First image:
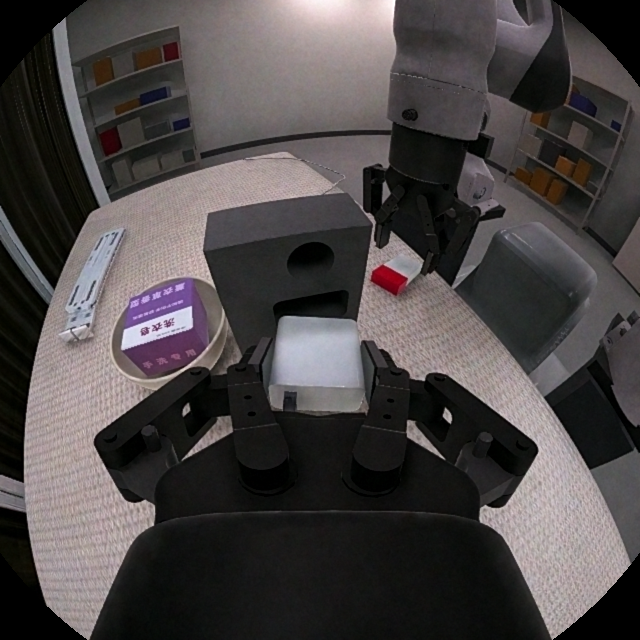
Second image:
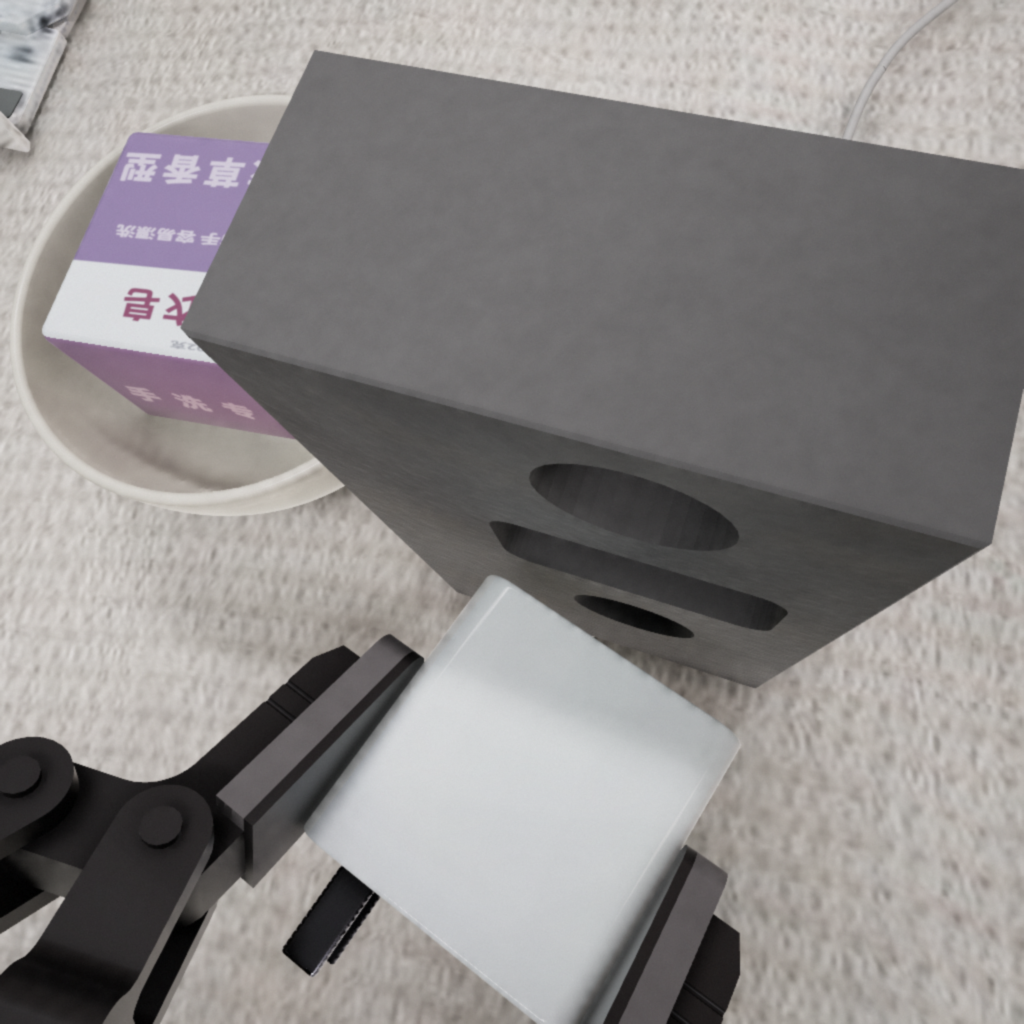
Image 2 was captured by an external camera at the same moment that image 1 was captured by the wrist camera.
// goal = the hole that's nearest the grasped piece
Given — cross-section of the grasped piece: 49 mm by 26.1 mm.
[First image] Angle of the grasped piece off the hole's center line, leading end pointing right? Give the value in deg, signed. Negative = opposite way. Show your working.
Leading end at (317,332)
50 mm back along its center line: (316,400)
If it were straight, that would be at (340,403)
The difference has a component of 21.7 px left
At about 1.88 px/mm, that's 21.7 / 1.88 = 11.5 mm
Its rear end leans asin(11.5 / 50) = 13° that way, so its leading end points right
=> 13
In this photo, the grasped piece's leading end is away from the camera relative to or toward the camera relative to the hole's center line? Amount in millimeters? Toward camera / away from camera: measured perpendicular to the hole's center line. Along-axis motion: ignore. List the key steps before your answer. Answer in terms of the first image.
The first image: leading end at (317,332), hole at (311,309)
The second image: leading end at (606,665), hole at (632,577)
Let g be the gap along the axis, d the offset away from the first image's camera, and s the offset to the right in the first image
s ≈ -1.0 mm
In the first image it looks 14.6 mm out along the axis: 0.77 g + 0.64 d = 14.6
In the second image it looks 15.8 mm out along the axis: 0.98 g + 0.2 d - 0.05 s = 15.8
Solving: g = 15.1 mm, d = 4.6 mm
=> 4.6 mm away
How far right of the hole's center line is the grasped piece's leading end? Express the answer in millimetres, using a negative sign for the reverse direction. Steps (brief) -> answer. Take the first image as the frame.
Leading end at (317,332), hole at (311,309)
Gap along the axis ≈ 15.1 mm
Pushed straight in, it lands at (311,314)
Its miss has a component of 1.5 px left
Scale that way ≈ 1.51 px/mm
Offset = 1.5 / 1.51 = 1.0 mm
=> -1.0
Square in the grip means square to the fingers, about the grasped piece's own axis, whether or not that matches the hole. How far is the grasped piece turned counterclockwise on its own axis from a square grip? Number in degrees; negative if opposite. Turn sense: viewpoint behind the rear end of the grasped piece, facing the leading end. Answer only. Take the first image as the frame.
-2
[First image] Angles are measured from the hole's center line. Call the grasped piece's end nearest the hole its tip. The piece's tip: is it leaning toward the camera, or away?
away
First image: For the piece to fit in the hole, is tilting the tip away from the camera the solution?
No
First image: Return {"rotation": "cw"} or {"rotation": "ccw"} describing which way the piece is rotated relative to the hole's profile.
{"rotation": "cw"}
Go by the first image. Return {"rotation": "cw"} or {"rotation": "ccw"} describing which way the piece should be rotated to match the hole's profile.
{"rotation": "ccw"}
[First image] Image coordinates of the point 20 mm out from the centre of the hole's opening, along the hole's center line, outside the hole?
(319,333)
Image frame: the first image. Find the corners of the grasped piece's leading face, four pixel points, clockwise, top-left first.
(278,314), (358,319), (352,347), (279,343)
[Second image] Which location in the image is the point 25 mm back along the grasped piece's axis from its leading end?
(523,790)
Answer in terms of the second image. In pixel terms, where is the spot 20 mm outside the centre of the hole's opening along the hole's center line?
(597,690)
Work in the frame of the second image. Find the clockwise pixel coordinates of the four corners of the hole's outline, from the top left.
(483,515), (794,607), (766,634), (507,555)
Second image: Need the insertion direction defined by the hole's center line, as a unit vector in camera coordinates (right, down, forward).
[0.33, -0.92, 0.23]
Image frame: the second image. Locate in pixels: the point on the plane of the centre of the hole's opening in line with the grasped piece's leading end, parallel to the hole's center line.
(631,583)
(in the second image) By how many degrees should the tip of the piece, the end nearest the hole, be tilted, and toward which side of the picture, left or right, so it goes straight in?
16° to the left
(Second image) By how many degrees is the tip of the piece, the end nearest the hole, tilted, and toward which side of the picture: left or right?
16° to the right
